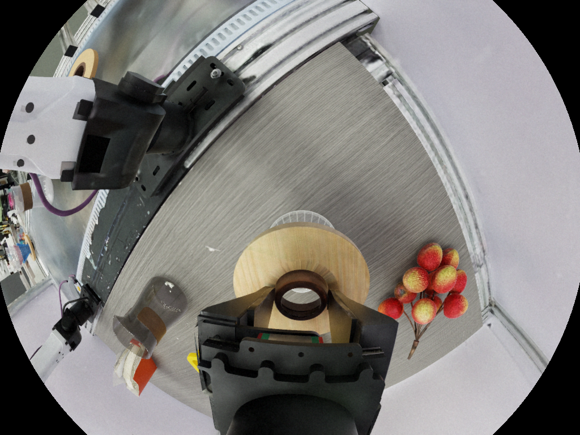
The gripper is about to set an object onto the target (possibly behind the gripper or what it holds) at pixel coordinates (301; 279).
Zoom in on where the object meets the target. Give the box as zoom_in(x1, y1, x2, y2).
zoom_in(210, 140, 420, 350)
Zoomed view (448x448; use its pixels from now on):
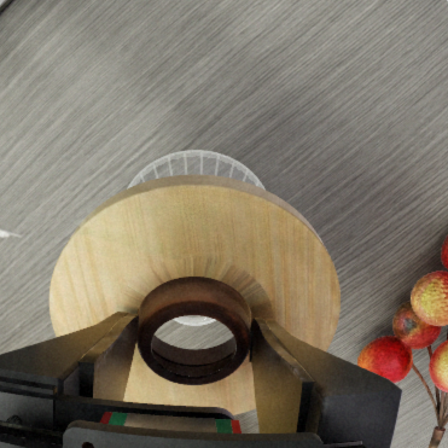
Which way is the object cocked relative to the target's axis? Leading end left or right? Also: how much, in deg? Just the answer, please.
Right, 1°
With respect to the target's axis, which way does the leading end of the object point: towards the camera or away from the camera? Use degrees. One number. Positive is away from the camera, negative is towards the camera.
1
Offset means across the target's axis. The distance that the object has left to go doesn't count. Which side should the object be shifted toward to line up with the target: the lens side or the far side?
the far side
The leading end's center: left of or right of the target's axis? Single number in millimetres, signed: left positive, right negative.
0.3
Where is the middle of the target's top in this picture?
[195, 298]
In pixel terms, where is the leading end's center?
[194, 308]
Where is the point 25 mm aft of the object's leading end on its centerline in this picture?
[193, 345]
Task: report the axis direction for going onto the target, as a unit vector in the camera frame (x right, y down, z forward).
[0.05, -0.30, 0.95]
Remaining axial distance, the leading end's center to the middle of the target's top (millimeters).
13.1 mm
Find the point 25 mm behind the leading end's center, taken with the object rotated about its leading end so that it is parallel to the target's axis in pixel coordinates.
[194, 345]
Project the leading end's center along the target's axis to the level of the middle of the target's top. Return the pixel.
[194, 291]
